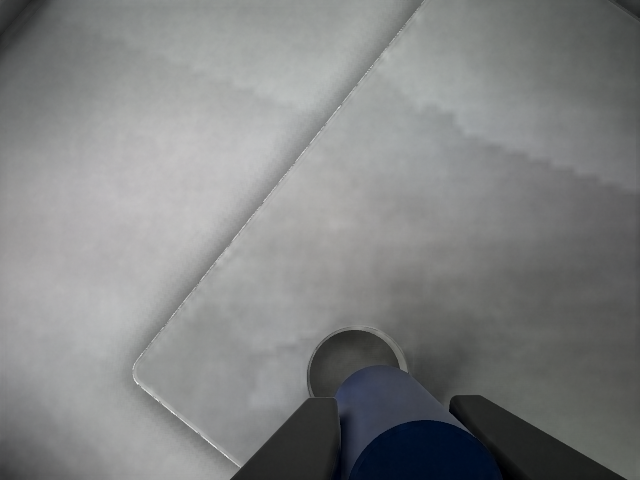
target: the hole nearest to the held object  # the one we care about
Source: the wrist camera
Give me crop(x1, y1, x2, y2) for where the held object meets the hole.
crop(280, 210, 550, 480)
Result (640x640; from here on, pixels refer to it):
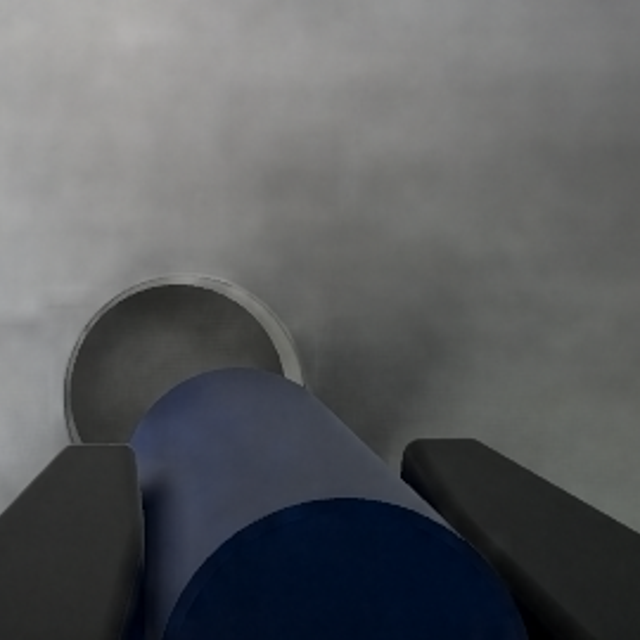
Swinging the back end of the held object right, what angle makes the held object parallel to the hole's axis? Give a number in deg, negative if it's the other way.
-1
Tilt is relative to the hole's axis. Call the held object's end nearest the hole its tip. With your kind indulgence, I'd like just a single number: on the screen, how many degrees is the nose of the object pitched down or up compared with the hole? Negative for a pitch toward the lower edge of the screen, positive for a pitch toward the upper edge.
+6°
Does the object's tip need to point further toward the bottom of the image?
Yes
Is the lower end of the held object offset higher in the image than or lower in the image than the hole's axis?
Lower
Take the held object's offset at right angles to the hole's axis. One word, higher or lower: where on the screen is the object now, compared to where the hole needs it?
lower
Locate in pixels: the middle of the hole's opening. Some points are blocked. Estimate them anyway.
[184, 396]
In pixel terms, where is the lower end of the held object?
[238, 484]
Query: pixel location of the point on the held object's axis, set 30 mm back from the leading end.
[291, 587]
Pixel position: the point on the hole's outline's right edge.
[304, 396]
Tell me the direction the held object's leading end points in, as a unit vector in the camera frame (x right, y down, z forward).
[-0.01, 0.05, 1.00]
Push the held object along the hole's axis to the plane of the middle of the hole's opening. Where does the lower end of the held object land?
[235, 481]
